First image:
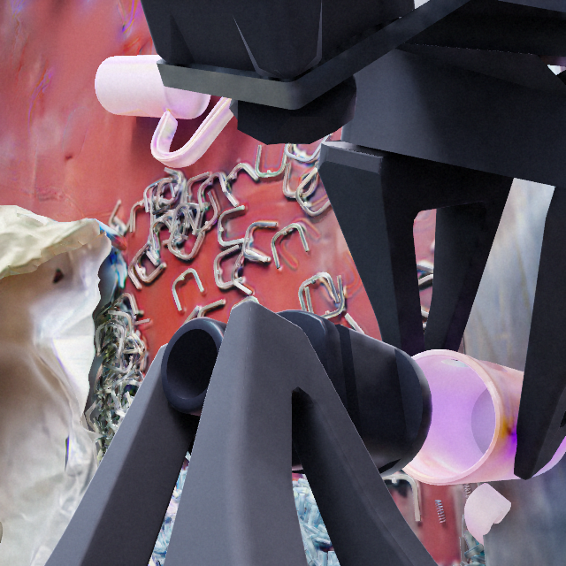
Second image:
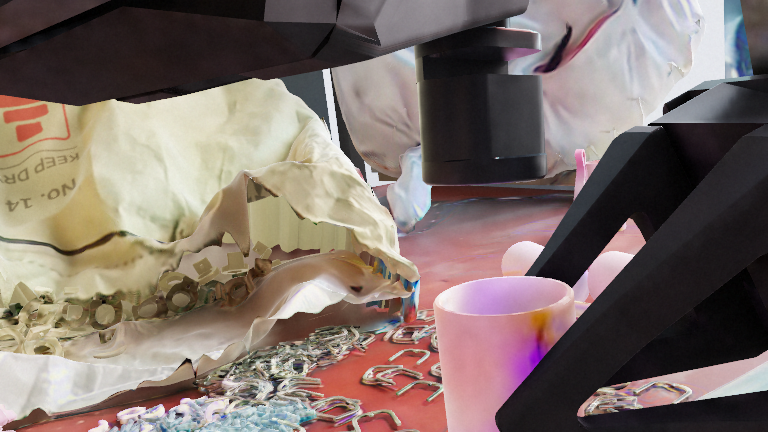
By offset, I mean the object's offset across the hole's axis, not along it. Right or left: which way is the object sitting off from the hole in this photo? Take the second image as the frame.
left

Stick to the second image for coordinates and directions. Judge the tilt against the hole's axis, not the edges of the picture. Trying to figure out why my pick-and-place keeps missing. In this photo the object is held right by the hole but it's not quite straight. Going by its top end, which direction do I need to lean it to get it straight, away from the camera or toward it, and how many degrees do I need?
Toward the camera, 4°

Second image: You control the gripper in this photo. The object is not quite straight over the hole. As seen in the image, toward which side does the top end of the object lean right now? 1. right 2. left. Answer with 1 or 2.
1

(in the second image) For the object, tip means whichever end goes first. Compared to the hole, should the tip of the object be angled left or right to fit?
Right.

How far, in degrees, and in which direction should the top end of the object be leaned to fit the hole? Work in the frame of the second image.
3° to the left

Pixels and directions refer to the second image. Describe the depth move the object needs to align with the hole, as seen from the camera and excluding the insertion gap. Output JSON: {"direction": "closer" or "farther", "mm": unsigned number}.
{"direction": "closer", "mm": 1.8}

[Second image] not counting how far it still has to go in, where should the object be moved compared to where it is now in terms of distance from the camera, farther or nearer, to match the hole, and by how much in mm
nearer, 1.8 mm
